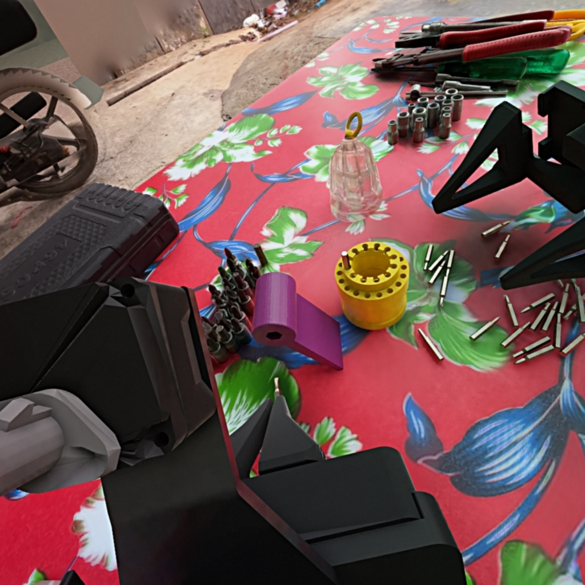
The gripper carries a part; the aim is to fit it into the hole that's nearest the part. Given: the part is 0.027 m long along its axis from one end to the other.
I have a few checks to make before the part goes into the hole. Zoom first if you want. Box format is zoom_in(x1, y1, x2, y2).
zoom_in(220, 310, 320, 410)
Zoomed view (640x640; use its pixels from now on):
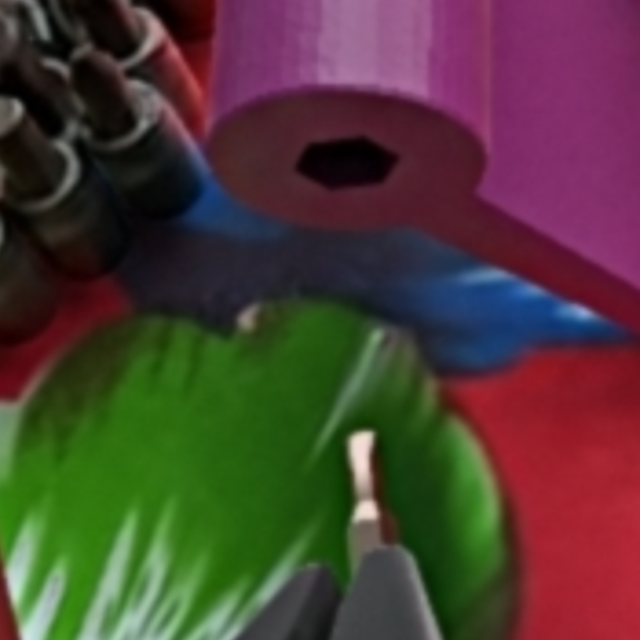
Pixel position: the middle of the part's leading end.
x=360, y=434
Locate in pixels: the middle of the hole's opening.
x=346, y=163
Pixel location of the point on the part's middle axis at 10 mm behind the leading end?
x=373, y=540
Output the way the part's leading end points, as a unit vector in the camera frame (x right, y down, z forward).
[-0.14, -0.74, 0.66]
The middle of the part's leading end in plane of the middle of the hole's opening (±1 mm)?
no
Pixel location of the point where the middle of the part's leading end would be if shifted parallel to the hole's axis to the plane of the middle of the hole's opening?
x=369, y=180
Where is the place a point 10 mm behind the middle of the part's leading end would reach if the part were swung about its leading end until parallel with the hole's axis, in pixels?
x=356, y=545
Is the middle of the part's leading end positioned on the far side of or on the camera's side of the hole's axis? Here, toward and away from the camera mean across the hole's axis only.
far side
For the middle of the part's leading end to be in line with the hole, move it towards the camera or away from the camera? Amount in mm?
3.1 mm towards
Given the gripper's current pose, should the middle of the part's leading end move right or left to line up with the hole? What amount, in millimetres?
2.2 mm left
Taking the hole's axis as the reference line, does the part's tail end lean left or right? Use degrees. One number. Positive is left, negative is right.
-8
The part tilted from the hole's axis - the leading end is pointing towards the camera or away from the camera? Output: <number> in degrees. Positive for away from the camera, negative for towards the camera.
5
